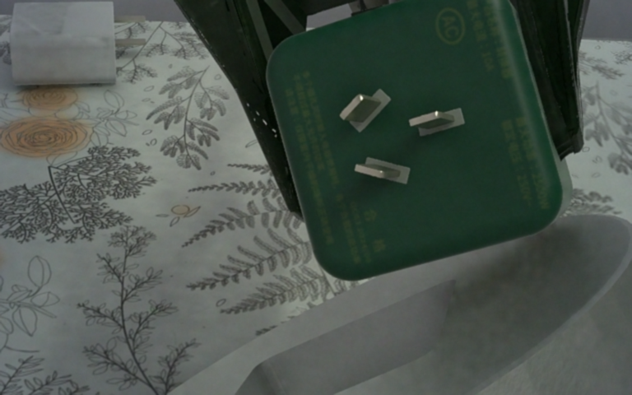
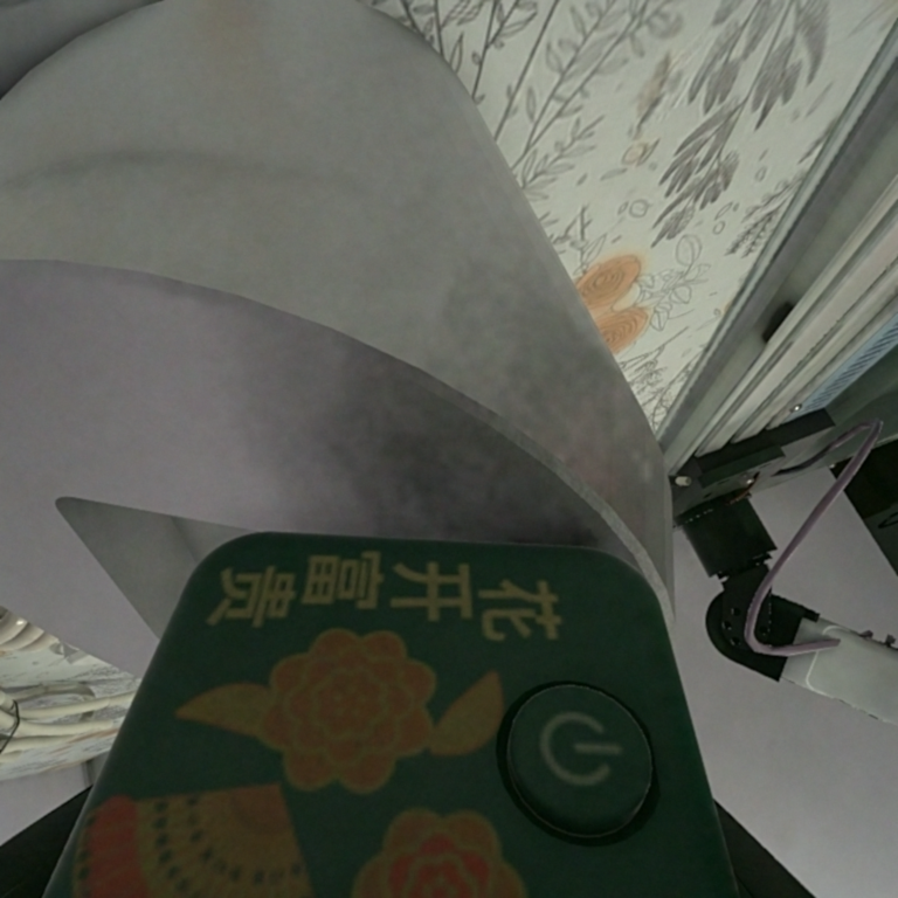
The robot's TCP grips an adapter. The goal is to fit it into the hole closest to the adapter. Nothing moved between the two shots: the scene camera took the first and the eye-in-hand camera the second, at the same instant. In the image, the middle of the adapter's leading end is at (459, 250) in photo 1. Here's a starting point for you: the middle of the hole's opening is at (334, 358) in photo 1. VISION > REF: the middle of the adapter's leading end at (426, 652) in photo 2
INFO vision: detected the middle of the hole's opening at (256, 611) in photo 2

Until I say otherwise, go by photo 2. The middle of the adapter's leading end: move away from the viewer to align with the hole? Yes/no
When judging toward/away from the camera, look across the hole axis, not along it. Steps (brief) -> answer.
Photo 2: leading end at (426, 652), hole at (256, 611)
Photo 1: leading end at (459, 250), hole at (334, 358)
Let g be the gap along the axis, d the offset away from photo 2's camera, and s the offset to the right in photo 2
s ≈ 29.6 mm
In photo 2 it looks -2.9 mm out along the axis: 0.93 g + 0.36 d - 0.04 s = -2.9
In photo 1 it looks 9.1 mm out along the axis: 0.98 g - 0.18 d - 0.12 s = 9.1
Solving: g = 8.2 mm, d = -25.9 mm
Answer: yes

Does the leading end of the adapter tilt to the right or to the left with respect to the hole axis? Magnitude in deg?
left, 6 degrees

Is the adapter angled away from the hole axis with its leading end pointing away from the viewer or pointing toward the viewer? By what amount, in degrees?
away, 12 degrees
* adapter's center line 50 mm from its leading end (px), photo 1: (404, 51)
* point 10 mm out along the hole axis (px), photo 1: (315, 320)
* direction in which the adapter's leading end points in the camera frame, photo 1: [0.26, 0.96, -0.04]
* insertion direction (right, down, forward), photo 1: [0.45, 0.89, 0.09]
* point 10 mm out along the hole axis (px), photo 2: (234, 661)
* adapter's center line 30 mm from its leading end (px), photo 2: (409, 873)
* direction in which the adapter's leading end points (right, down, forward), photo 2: [0.04, -0.63, 0.78]
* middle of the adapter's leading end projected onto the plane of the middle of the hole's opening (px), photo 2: (437, 604)
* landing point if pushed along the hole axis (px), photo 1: (474, 280)
